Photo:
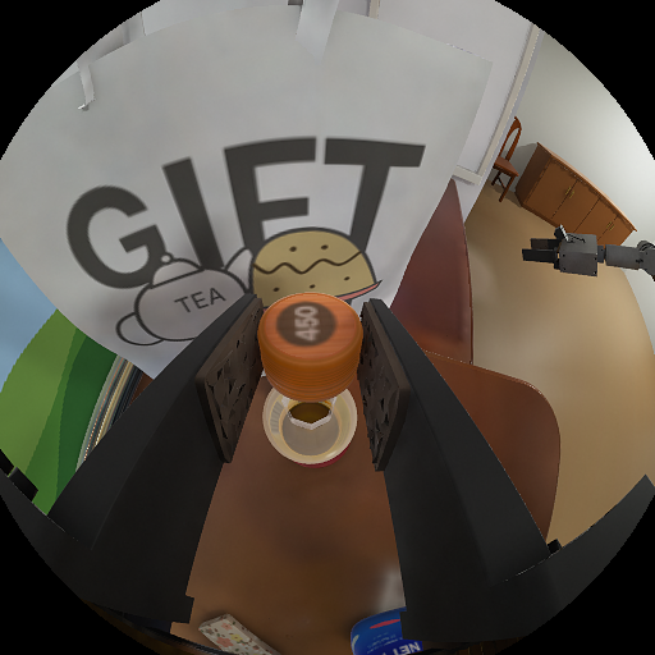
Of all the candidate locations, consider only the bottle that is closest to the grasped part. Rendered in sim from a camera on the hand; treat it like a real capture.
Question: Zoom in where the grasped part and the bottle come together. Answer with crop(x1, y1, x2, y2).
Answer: crop(240, 300, 400, 460)
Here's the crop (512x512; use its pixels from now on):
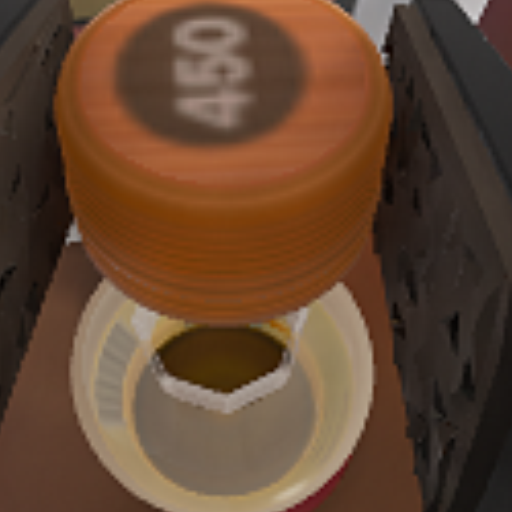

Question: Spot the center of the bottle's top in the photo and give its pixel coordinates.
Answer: (220, 317)

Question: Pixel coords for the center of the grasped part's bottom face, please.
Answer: (224, 194)

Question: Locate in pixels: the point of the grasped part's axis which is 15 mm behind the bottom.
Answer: (223, 98)

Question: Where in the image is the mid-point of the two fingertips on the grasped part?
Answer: (227, 105)

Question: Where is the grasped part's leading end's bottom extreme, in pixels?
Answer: (219, 328)

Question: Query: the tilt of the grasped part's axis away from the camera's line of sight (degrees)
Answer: 36°

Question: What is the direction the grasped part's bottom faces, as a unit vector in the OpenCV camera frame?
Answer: [-0.05, 0.69, 0.72]

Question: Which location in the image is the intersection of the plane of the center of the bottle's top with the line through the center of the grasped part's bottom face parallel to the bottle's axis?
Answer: (224, 284)

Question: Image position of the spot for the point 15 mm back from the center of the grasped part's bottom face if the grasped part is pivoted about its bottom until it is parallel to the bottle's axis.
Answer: (224, 135)

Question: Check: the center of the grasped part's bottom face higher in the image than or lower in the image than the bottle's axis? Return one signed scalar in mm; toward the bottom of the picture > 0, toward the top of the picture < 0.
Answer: -5

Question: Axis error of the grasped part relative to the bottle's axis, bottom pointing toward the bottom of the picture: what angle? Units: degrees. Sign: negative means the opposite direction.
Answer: 16

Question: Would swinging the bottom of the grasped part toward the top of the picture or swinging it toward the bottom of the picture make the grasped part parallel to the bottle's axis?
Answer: Up
